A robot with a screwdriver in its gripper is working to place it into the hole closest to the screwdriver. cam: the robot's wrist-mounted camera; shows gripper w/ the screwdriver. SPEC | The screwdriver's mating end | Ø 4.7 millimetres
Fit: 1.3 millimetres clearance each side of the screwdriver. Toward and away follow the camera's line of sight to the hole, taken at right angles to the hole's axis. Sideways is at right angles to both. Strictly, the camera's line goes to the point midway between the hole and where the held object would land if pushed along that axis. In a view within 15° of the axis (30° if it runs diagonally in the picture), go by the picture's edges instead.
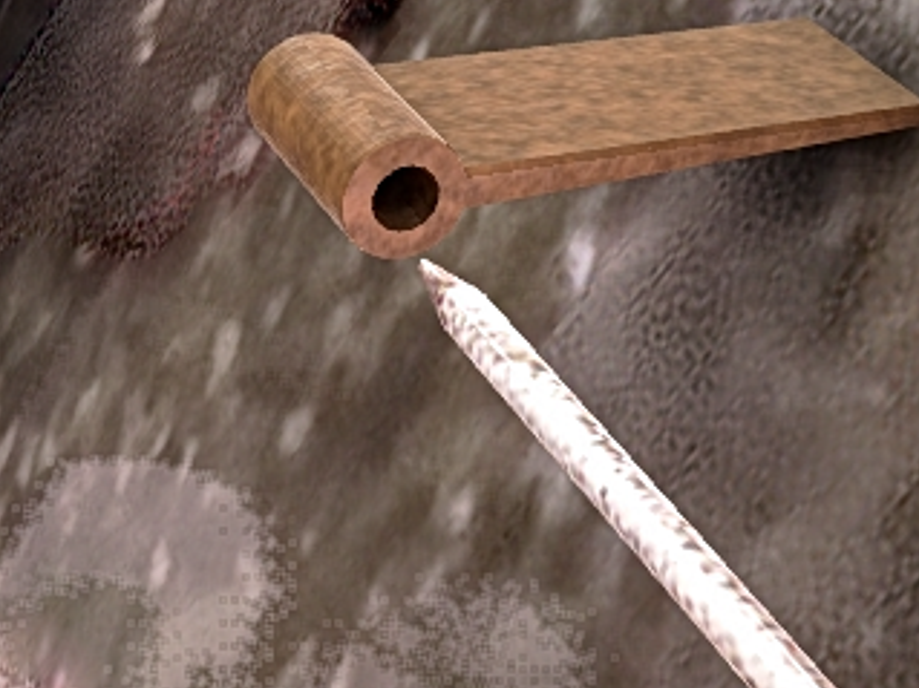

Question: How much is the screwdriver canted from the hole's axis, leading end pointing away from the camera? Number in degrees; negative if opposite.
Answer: -0.8

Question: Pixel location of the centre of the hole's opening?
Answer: (405, 198)

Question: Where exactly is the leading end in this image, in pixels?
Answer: (424, 265)

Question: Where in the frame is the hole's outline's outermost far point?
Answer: (425, 221)

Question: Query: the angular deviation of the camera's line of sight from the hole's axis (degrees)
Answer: 35.6

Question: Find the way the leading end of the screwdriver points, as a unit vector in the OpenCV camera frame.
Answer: [-0.51, -0.52, 0.69]

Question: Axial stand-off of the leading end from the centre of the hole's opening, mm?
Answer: 12 mm

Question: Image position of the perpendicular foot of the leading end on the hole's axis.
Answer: (456, 254)

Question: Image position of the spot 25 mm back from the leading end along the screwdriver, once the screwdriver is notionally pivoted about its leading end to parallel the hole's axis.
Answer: (539, 396)

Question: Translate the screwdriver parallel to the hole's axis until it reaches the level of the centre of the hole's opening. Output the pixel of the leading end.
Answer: (374, 209)
